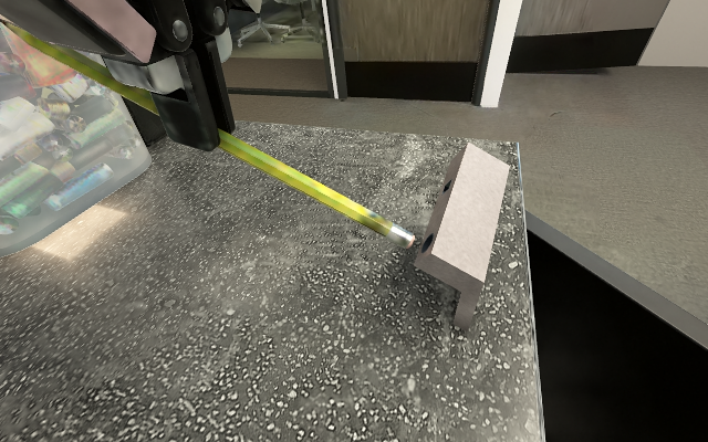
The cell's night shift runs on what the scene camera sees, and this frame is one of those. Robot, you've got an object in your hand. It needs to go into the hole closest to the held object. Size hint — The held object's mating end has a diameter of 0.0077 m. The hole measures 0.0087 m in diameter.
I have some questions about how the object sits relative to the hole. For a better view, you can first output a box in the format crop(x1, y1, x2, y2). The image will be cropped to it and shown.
crop(320, 200, 440, 320)
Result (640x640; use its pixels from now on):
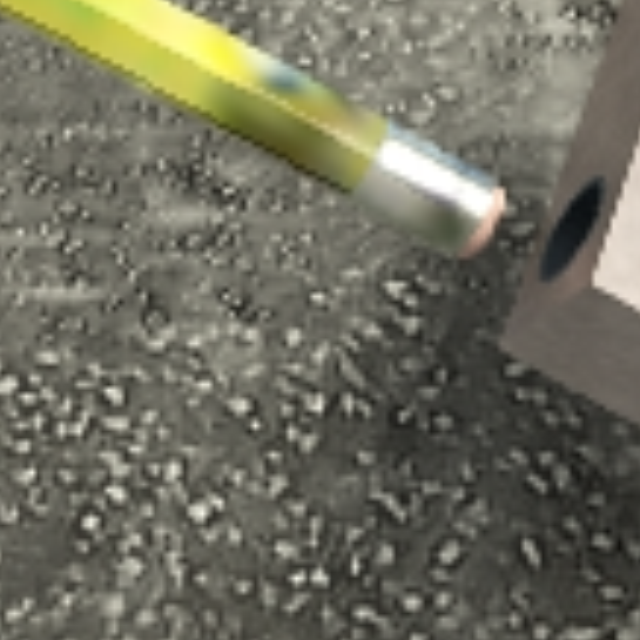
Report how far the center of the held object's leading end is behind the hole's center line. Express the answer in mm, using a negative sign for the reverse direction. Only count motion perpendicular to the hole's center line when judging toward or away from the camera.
-0.6
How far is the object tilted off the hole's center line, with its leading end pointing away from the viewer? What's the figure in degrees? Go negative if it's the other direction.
-0.8
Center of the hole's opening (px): [572, 229]
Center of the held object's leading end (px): [489, 222]
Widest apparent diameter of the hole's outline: 105 px
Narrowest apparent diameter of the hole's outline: 30 px
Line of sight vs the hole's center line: 73.8 deg
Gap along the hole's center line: 6.4 mm
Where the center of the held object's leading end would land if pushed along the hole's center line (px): [557, 260]
